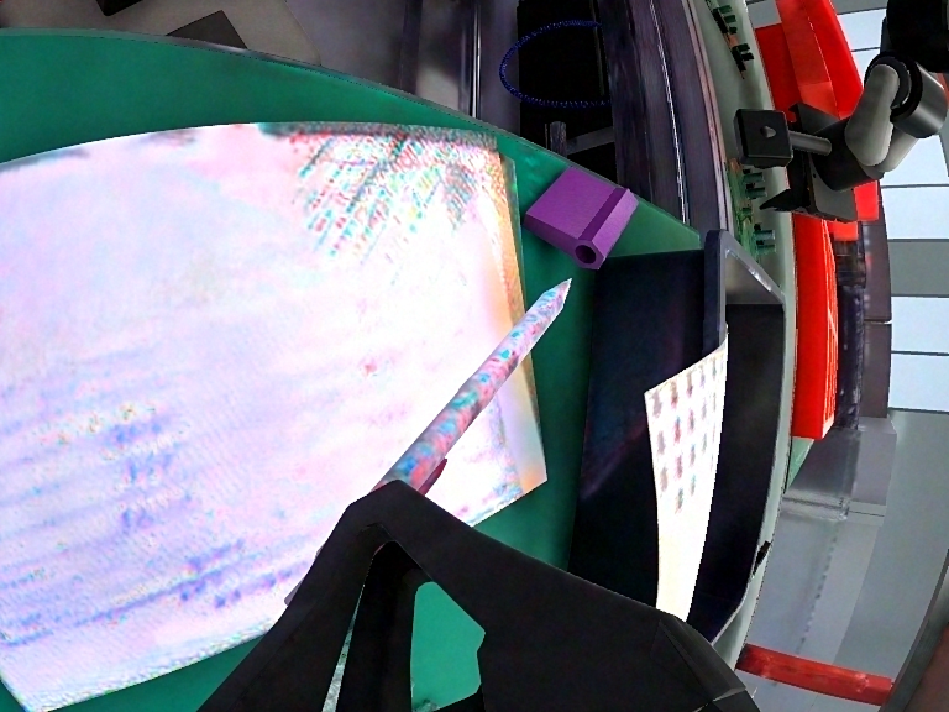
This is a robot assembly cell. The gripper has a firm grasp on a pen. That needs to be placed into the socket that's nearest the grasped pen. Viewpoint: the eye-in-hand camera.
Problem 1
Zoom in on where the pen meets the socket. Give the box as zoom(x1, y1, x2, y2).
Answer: zoom(500, 160, 680, 340)
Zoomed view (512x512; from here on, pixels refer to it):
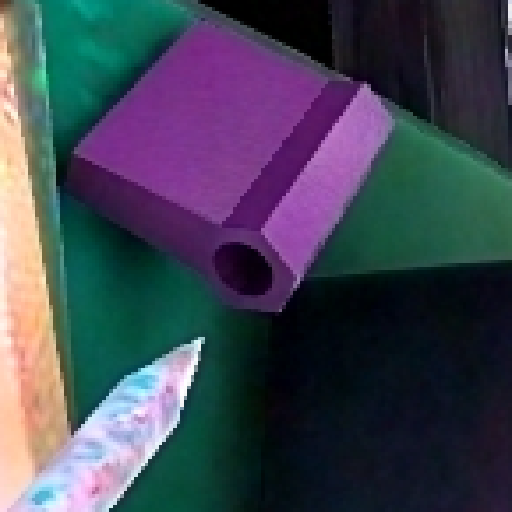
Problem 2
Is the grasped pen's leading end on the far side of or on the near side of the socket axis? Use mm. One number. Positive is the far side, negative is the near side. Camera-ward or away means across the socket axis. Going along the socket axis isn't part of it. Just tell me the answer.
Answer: -6.9
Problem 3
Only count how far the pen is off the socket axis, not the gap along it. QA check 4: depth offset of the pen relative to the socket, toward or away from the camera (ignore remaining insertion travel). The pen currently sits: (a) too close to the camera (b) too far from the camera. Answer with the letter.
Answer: a
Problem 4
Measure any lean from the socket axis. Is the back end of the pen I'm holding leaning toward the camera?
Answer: Yes.
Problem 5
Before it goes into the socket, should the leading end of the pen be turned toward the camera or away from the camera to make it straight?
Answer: toward
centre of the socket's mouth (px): [243, 269]
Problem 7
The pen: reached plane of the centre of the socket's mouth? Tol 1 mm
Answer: no
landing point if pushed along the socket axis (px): [267, 244]
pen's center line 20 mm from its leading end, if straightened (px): [129, 441]
